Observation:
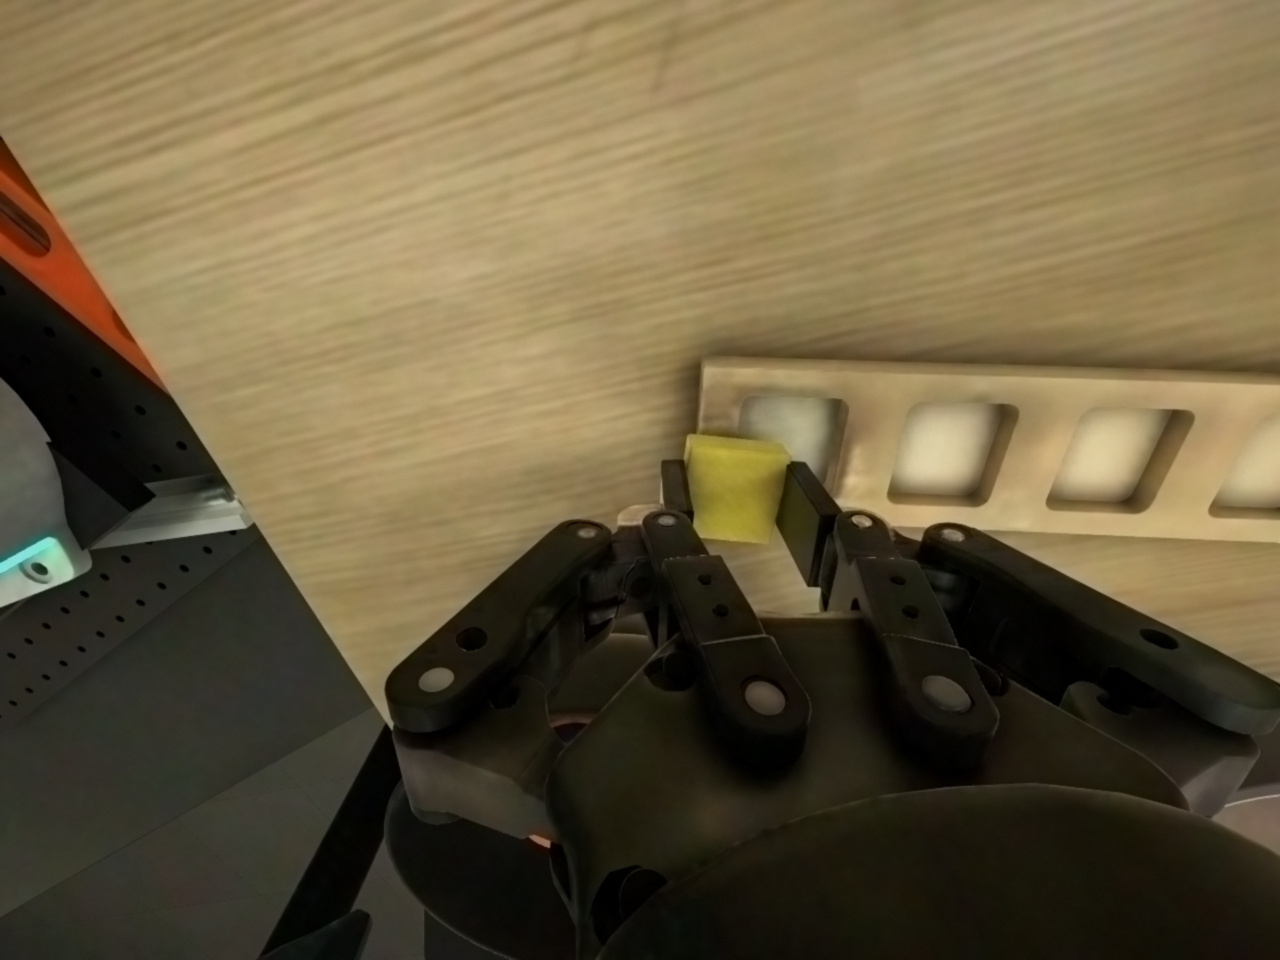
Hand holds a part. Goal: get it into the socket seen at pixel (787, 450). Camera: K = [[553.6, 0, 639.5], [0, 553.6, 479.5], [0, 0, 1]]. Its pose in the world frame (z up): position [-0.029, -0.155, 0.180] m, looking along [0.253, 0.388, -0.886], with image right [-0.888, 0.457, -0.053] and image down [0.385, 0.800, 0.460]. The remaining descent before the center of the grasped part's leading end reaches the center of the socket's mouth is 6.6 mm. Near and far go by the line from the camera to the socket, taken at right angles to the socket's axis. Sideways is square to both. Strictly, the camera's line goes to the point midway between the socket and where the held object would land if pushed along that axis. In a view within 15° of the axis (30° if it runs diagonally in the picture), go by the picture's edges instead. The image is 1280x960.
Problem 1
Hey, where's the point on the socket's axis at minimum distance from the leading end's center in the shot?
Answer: (791, 459)
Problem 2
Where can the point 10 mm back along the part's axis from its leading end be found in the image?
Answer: (732, 496)
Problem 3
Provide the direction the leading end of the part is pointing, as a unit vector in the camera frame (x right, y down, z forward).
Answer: [-0.02, -0.44, 0.90]
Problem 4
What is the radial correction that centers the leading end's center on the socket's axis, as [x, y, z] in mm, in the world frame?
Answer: [-21.3, 1.3, 0.0]
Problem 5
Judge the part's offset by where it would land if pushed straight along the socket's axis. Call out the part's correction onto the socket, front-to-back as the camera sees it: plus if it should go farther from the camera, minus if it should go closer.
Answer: -1 mm
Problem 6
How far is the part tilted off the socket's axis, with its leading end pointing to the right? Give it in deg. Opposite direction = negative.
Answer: -4.2
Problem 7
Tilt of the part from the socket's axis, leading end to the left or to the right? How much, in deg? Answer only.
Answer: left, 4.2°
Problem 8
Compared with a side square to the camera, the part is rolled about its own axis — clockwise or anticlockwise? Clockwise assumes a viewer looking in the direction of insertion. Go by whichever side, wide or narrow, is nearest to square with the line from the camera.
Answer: clockwise
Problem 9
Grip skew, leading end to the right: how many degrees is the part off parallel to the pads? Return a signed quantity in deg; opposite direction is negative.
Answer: -0.1
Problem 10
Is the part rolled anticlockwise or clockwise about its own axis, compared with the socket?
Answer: clockwise
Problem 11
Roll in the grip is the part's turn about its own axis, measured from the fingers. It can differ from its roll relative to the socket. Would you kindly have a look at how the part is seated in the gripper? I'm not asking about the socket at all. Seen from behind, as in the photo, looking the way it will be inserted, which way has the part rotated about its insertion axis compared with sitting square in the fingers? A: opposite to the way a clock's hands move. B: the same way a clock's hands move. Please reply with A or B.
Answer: B
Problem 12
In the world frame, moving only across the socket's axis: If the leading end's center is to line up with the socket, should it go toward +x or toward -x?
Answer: -x
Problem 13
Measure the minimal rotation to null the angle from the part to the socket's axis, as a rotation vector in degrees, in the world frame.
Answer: [1, 4, 0]
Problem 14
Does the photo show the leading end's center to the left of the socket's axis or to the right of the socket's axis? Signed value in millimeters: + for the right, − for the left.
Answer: -21
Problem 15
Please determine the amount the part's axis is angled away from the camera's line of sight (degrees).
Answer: 28.0°
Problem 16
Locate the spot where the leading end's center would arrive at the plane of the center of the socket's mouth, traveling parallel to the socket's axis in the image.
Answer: (725, 473)
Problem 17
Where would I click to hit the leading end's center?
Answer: (726, 482)
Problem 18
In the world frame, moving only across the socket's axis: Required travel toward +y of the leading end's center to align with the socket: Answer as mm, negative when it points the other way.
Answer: +1
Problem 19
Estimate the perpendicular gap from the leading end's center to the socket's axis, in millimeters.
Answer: 21 mm
